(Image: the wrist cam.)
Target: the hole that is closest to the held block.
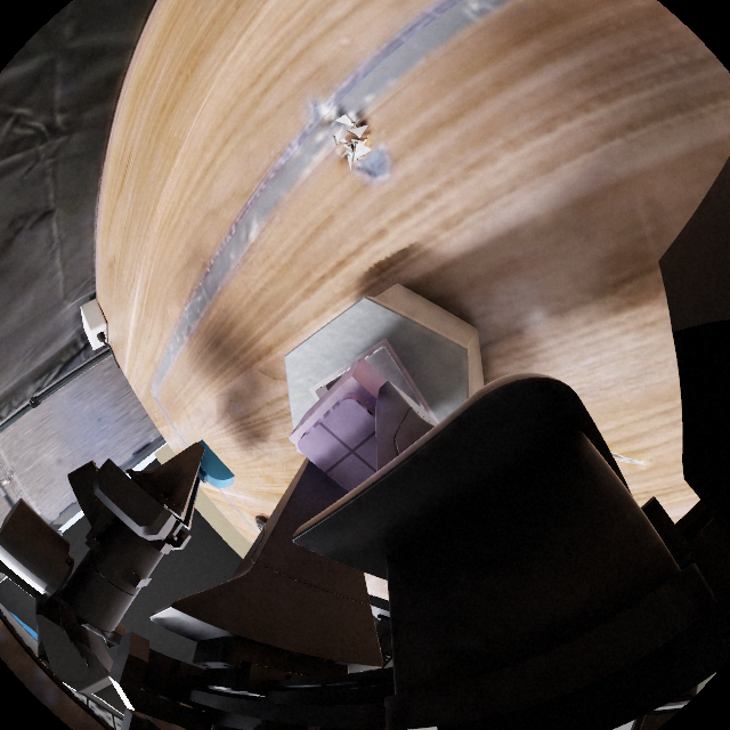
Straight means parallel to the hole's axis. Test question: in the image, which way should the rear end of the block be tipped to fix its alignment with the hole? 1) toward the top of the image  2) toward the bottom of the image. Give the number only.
1
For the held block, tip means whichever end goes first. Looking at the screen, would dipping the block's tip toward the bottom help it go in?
Yes
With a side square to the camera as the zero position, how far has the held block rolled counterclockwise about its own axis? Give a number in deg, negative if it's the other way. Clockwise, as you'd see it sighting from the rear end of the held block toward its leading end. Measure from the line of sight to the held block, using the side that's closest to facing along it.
-27
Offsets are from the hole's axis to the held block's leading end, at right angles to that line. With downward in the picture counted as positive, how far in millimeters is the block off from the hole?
+1.4 mm
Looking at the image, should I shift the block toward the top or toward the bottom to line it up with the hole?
Shift it toward the top of the image.
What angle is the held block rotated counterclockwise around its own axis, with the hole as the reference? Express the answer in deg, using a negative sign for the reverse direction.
11
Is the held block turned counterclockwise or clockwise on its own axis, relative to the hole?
counterclockwise
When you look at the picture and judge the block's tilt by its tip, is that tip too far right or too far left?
The tip is too far left.
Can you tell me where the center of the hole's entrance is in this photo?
(372,407)
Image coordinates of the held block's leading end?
(364,415)
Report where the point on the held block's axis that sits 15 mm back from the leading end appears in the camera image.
(357,436)
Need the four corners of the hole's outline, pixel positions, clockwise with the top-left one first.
(314,391), (384,345), (434,423), (360,461)
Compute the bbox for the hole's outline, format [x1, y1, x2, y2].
[314, 345, 434, 461]
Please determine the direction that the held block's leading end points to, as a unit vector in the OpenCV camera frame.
[0.14, -0.30, 0.94]
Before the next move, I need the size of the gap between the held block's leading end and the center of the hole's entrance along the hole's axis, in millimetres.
6.5
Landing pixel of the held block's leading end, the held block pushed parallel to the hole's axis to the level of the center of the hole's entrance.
(369,410)
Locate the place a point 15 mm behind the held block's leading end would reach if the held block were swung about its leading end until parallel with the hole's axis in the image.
(350,430)
